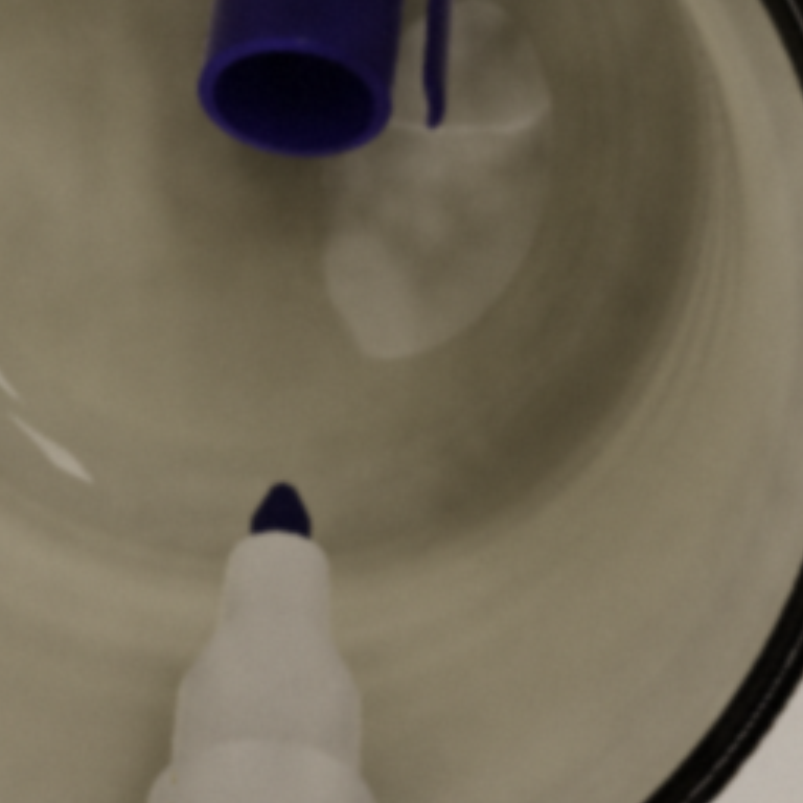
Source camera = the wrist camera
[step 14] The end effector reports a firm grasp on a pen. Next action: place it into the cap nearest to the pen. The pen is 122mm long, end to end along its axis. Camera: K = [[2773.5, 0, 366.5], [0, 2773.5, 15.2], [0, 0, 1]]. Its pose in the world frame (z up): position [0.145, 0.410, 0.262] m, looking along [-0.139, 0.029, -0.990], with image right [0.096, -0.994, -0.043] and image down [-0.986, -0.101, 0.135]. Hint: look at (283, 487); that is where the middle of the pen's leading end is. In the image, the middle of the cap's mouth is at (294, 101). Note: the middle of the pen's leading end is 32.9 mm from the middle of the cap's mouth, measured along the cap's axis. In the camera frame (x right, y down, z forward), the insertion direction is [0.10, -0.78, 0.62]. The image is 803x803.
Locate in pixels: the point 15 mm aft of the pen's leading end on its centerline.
(272, 648)
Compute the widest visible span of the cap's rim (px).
164
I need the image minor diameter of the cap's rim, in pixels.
98
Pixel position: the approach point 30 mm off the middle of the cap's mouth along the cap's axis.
(247, 426)
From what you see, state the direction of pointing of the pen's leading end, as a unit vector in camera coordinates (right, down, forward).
[0.02, -0.61, 0.79]
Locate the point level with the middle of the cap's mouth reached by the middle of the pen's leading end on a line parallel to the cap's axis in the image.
(330, 129)
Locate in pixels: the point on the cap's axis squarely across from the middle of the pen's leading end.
(242, 460)
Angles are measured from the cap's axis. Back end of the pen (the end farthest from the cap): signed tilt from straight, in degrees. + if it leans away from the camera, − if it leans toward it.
-14°
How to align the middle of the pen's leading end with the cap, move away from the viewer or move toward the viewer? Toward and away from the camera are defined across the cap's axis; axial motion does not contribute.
Toward
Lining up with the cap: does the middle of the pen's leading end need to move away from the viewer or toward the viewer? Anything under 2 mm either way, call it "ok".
Toward
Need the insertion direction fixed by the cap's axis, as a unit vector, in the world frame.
[0.69, 0.00, -0.73]
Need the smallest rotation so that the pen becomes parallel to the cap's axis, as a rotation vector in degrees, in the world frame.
[-3, -14, -2]
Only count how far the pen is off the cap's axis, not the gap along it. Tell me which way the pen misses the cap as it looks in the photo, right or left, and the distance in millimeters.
Right, 3.2 millimeters
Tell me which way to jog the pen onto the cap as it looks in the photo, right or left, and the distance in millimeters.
Left, 3.2 millimeters
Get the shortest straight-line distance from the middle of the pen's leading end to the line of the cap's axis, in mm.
4.5
